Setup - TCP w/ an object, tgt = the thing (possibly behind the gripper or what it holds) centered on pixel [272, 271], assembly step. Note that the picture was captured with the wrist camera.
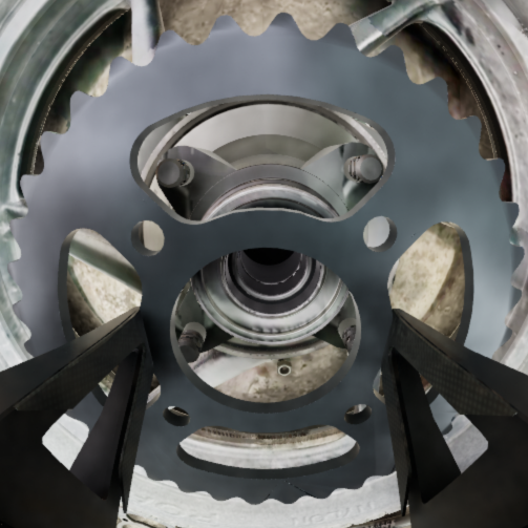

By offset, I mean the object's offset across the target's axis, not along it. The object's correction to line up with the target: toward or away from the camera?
Toward
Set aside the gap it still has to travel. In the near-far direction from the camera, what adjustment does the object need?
Move it nearer the camera.
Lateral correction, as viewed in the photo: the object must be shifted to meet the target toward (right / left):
Right
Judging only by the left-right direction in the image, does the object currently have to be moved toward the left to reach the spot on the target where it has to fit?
No
